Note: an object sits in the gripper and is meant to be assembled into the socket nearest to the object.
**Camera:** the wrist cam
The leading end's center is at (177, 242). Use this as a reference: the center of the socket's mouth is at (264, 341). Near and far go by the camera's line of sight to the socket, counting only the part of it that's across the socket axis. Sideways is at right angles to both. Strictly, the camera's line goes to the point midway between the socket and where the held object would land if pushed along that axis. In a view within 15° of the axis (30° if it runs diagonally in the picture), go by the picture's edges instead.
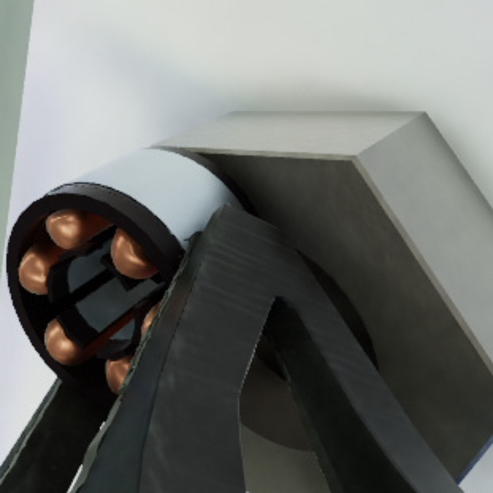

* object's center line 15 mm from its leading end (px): (126, 279)
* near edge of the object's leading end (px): (241, 188)
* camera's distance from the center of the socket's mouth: 12.5 cm
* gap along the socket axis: 2.1 mm
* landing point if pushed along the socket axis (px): (184, 237)
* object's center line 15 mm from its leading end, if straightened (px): (118, 276)
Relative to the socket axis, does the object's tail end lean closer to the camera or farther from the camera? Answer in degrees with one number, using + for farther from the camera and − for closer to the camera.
-5
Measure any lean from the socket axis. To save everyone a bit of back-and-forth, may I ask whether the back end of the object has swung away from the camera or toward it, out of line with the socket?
Toward
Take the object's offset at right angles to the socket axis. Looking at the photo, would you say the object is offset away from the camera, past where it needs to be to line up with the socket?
Yes
